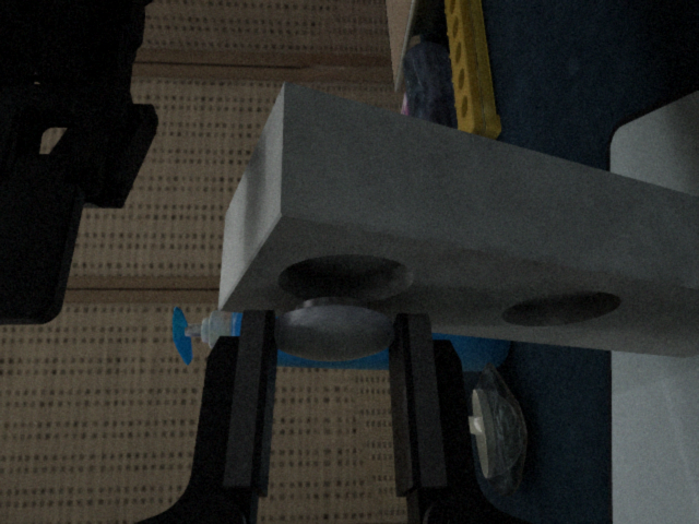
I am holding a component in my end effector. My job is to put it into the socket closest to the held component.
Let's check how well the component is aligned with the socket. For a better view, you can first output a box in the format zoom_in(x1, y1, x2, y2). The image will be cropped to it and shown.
zoom_in(210, 220, 500, 510)
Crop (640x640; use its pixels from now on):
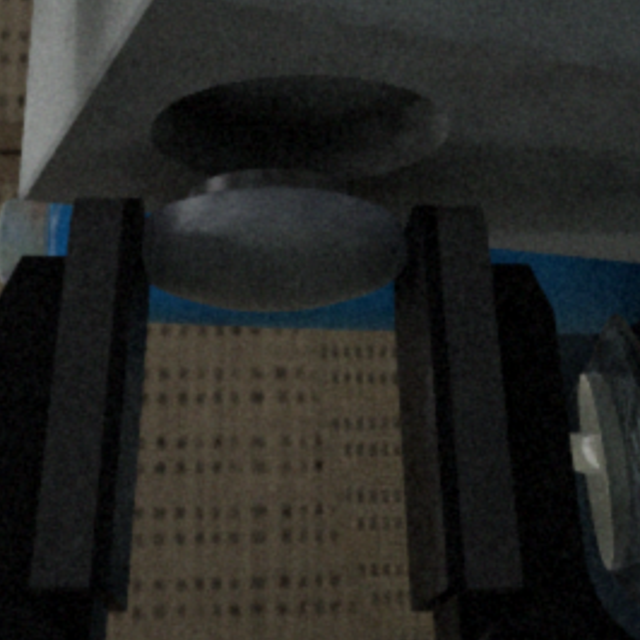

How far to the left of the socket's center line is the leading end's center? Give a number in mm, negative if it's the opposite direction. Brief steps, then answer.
Leading end at (271, 202), socket at (300, 136)
Gap along the axis ≈ 2.7 mm
Pushed straight in, it lands at (270, 179)
Its miss has a component of 30.0 px to the left
Scale that way ≈ 9.24 px/mm
Offset = 30.0 / 9.24 = 3.2 mm
Answer: 3.2

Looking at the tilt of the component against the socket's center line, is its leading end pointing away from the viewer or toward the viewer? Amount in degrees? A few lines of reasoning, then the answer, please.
Leading end at (271, 202)
10 mm back along its center line: (271, 288)
If it were straight, that would be at (272, 290)
The difference has a component of 1.4 px toward the viewer
At about 2.2 px/mm, that's 1.4 / 2.2 = 0.6 mm
Its rear end leans asin(0.6 / 10) = 3° that way, so its leading end points away from the viewer
Answer: away, 3°

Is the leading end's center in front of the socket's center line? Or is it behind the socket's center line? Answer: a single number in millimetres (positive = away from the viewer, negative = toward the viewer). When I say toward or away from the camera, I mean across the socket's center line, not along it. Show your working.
Leading end at (271, 202), socket at (300, 136)
Gap along the axis ≈ 2.7 mm
Pushed straight in, it lands at (270, 179)
Its miss has a component of 43.1 px away from the viewer
Scale that way ≈ 3.18 px/mm
Offset = 43.1 / 3.18 = 13.6 mm
Answer: 13.6

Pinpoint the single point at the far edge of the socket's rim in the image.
(299, 184)

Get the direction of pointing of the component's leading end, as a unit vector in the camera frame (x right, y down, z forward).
[-0.02, -0.89, 0.46]

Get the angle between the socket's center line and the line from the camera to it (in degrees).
69°

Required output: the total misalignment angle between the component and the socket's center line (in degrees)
4°
